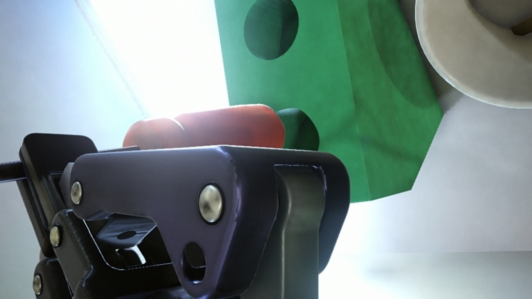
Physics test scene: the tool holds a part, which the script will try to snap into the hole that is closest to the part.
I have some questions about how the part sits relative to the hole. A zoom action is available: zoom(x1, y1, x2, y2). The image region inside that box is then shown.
zoom(100, 20, 350, 270)
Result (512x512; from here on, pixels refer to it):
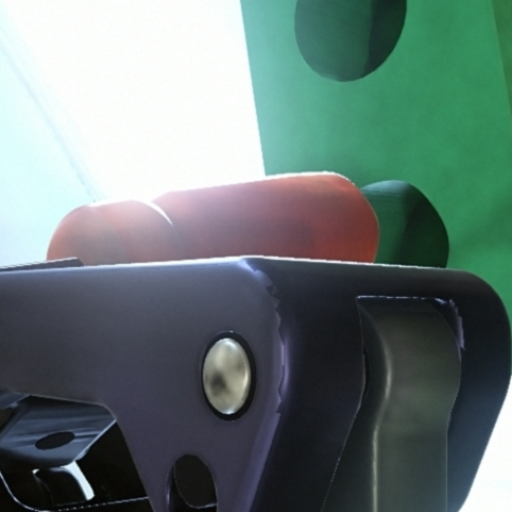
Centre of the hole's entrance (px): (385, 251)
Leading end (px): (333, 234)
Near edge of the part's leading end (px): (383, 234)
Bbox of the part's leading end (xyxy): [287, 176, 382, 291]
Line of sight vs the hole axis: 32°
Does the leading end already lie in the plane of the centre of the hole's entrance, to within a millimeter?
No
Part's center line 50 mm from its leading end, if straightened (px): (201, 231)
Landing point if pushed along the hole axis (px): (355, 234)
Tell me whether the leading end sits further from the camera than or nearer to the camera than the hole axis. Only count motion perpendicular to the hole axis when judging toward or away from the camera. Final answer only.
Further
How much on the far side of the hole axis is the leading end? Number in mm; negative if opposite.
9.7
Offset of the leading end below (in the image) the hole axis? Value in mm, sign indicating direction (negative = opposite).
-4.3
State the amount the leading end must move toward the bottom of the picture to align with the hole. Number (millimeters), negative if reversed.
4.3
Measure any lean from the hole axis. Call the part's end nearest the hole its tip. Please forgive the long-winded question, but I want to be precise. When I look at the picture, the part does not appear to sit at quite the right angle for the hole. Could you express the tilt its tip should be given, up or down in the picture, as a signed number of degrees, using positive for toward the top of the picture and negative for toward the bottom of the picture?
-6°
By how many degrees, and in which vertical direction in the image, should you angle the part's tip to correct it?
6° down
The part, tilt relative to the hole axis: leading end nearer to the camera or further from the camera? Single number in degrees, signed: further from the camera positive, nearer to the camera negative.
1
